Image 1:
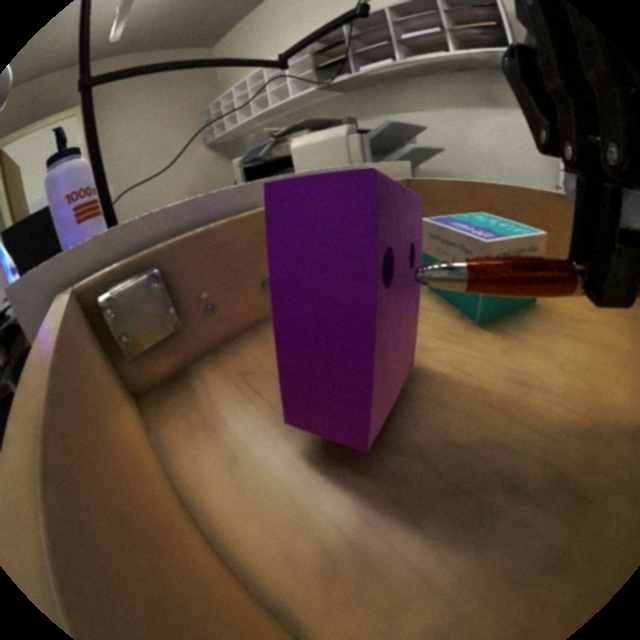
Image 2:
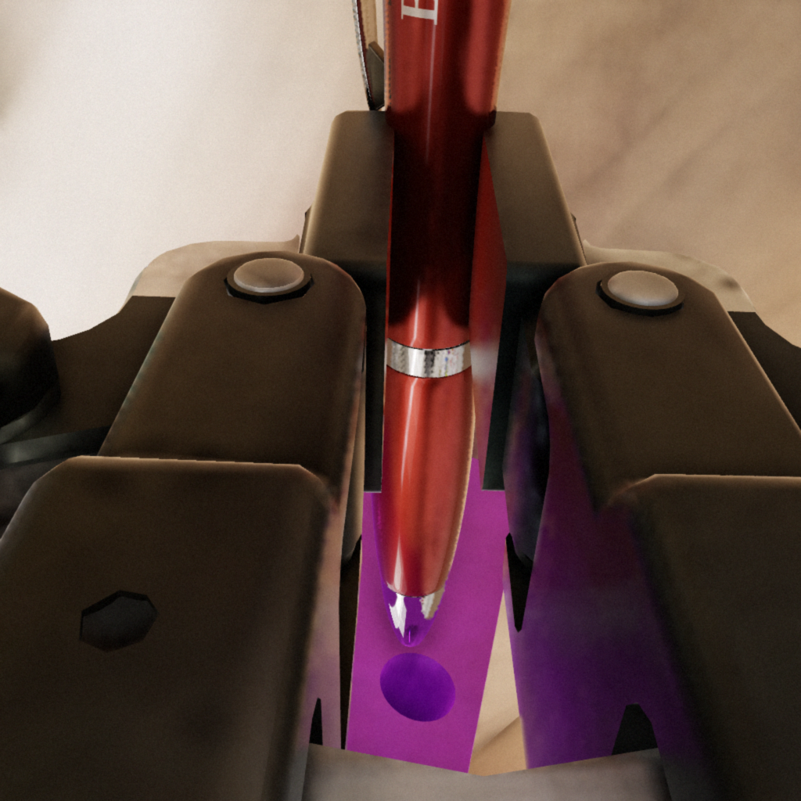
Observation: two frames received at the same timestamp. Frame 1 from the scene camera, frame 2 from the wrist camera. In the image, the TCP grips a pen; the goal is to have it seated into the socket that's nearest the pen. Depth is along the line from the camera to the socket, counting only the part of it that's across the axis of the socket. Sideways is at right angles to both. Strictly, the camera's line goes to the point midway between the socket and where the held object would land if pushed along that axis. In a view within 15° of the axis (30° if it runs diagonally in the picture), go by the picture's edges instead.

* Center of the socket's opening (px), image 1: (388, 267)
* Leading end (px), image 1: (414, 275)
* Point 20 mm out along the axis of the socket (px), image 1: (458, 274)
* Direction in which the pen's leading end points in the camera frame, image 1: [-0.96, 0.00, 0.29]
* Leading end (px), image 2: (410, 638)
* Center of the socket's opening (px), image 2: (418, 686)
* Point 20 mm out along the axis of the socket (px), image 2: (458, 603)
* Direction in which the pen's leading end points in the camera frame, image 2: [-0.04, 0.80, 0.59]
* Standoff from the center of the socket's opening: 7.0 mm
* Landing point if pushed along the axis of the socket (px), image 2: (397, 665)
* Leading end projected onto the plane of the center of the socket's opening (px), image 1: (392, 273)
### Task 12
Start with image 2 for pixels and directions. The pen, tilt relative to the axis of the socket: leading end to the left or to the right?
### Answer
Right
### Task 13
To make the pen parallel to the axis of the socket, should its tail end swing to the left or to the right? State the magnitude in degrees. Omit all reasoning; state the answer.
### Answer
Right, 13 deg
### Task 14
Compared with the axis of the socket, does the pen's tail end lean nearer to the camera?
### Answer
Yes
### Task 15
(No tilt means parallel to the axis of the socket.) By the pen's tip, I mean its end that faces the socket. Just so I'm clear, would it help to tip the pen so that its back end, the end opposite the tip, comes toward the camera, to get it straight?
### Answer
No
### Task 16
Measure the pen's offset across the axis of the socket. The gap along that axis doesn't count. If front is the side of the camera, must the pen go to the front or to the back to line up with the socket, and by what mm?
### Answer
To the front, 1.7 mm.
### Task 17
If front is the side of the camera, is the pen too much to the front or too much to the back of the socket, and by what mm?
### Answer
Too much to the back, 1.7 mm.
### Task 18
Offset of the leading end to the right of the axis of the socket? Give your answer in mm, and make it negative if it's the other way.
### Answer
-4.3
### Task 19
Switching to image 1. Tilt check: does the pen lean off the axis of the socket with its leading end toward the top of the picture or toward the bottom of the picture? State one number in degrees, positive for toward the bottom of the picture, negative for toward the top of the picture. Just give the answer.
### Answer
6
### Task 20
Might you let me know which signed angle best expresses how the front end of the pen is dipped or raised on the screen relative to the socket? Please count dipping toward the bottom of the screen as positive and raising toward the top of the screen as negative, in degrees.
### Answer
+6°
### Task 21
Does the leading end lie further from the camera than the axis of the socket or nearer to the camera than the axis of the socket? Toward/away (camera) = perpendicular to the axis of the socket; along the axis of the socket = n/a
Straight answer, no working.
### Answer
Further
